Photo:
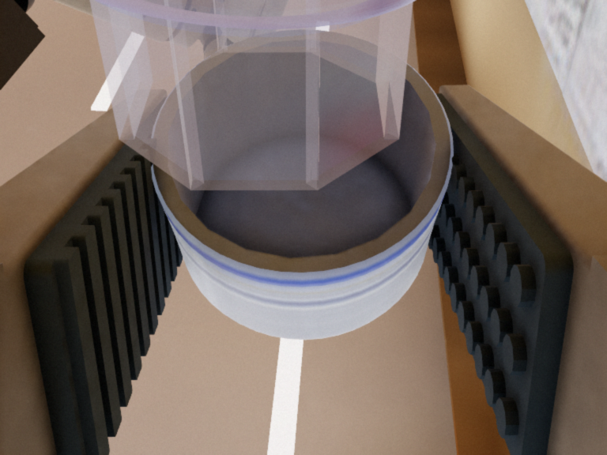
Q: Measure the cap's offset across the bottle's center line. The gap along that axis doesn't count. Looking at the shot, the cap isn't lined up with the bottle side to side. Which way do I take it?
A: Left
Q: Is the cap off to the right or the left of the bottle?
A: It's off to the right.
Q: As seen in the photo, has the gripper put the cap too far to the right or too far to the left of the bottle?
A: It has put it too far to the right.
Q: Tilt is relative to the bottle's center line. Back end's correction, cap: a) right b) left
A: b
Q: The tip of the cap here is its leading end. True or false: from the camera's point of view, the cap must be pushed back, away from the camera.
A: False
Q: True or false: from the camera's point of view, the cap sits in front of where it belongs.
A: False
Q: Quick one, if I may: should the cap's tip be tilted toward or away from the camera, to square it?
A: Away
